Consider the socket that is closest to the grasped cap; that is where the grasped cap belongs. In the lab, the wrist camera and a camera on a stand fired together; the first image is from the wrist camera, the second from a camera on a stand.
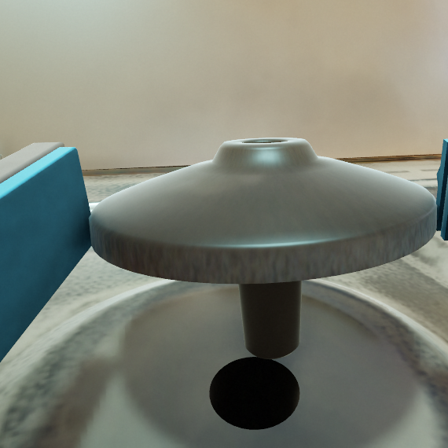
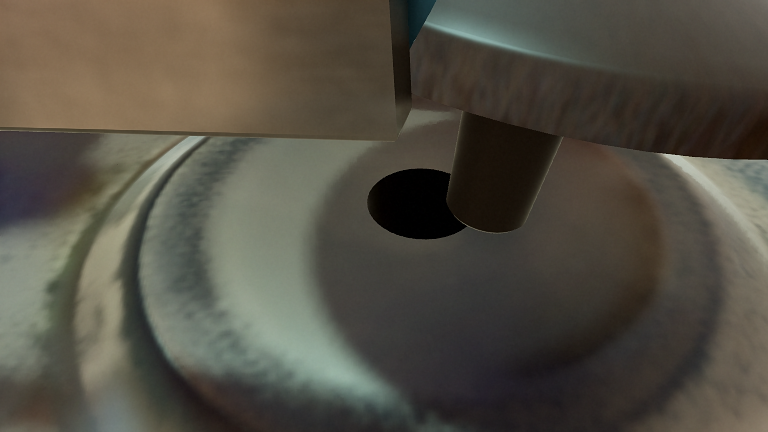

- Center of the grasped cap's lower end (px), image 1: (272, 344)
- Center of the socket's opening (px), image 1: (255, 389)
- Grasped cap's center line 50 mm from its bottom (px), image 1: (265, 156)
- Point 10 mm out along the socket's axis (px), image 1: (257, 354)
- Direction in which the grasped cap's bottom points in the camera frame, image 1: [0.03, 0.99, 0.15]
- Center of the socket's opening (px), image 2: (422, 201)
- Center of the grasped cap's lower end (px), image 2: (485, 210)
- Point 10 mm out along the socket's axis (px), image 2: (423, 158)
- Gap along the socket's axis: 3.1 mm
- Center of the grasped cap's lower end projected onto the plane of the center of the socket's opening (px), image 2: (483, 223)
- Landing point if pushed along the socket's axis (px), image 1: (271, 353)

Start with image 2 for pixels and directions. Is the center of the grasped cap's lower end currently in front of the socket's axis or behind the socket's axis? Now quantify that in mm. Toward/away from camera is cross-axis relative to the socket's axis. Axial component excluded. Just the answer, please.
In front, 4.8 mm

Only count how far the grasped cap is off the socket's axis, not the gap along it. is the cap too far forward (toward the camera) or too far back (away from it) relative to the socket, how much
too far forward, 4.8 mm

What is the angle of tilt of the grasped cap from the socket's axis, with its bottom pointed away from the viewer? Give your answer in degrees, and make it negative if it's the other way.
-6

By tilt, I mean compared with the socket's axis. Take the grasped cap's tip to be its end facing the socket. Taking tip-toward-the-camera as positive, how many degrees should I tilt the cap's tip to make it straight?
-6 degrees

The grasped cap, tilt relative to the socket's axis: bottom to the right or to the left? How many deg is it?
Left, 8°

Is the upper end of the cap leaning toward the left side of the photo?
No

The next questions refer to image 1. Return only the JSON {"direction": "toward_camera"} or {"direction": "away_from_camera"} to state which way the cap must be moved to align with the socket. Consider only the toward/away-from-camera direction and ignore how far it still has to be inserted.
{"direction": "toward_camera"}

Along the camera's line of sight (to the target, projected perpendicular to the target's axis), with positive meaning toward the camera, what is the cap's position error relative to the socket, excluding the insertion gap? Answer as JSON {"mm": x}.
{"mm": -12.2}
